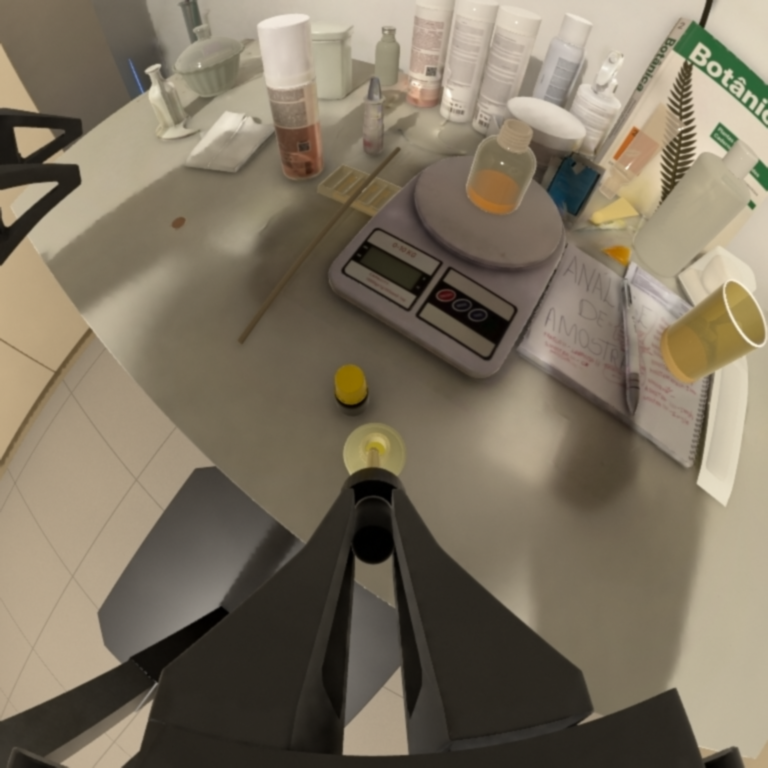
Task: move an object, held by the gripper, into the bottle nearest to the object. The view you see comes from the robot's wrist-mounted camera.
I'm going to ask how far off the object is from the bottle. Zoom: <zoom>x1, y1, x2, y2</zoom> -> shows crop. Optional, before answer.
<zoom>320, 390, 420, 490</zoom>
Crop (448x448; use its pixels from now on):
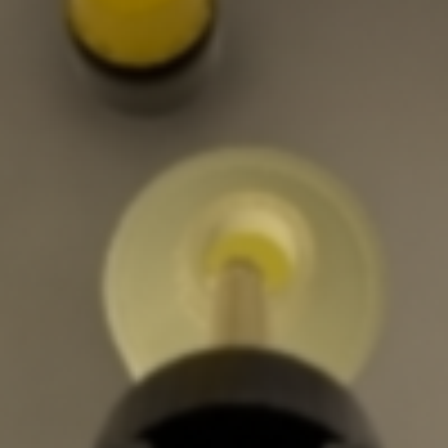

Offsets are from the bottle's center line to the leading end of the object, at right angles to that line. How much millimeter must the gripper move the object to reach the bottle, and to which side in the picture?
1.6 mm to the right

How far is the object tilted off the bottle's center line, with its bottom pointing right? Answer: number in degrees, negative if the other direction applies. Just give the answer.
1

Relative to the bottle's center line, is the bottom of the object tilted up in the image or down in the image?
Up

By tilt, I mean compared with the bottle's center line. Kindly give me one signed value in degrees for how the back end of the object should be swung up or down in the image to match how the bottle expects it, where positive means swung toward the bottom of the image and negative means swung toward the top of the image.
-24°

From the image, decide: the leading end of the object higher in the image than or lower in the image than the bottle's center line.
Lower

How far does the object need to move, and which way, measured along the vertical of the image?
5.7 mm toward the top
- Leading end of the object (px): [239, 274]
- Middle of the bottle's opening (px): [250, 252]
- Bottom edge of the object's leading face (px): [239, 297]
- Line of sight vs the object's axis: 16°
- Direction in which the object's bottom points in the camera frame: [-0.03, -0.10, 1.00]

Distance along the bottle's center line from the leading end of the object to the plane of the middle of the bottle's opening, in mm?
Can't tell exactly from nearly end-on: roughly 5 to 28 mm. A look from the side would settle it.
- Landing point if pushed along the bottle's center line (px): [237, 297]
